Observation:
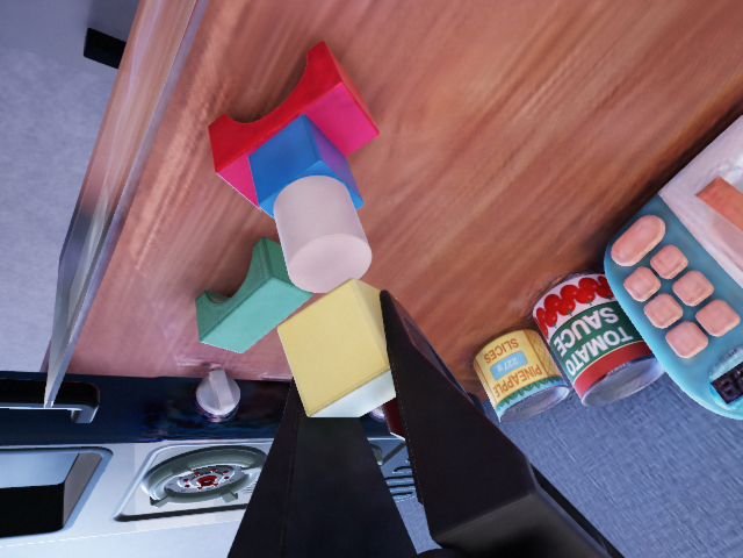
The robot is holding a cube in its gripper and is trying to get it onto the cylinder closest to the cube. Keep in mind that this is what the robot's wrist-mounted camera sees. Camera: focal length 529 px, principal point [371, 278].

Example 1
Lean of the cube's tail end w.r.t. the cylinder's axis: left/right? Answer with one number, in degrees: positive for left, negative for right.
-5.5

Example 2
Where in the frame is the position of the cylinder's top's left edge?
[289, 278]

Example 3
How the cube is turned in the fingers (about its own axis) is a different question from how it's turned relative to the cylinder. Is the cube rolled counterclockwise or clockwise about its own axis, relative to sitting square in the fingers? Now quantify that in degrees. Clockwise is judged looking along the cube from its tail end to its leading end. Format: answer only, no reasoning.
clockwise, 1.1 degrees

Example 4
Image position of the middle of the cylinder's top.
[331, 265]

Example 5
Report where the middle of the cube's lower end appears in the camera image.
[339, 310]

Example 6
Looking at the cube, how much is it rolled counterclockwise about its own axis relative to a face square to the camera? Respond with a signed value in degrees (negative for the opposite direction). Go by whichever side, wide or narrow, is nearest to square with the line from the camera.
23.4

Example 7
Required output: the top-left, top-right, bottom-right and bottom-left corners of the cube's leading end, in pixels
[273, 326], [352, 274], [398, 296], [329, 340]

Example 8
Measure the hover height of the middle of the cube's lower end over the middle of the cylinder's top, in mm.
19.7 mm

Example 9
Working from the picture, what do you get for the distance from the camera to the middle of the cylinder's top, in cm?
17.7 cm

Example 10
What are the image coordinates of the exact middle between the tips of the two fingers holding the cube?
[356, 326]

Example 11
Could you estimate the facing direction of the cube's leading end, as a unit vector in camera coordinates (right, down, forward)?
[-0.39, -0.82, 0.42]

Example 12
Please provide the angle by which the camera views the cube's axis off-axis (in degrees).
67.0 degrees

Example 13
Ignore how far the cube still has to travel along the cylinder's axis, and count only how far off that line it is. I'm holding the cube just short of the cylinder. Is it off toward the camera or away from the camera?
It's off toward the camera.

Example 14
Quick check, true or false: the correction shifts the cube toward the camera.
False

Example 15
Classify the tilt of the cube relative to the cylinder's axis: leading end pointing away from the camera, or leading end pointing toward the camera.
toward

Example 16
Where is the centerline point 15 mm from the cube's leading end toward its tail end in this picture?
[357, 353]
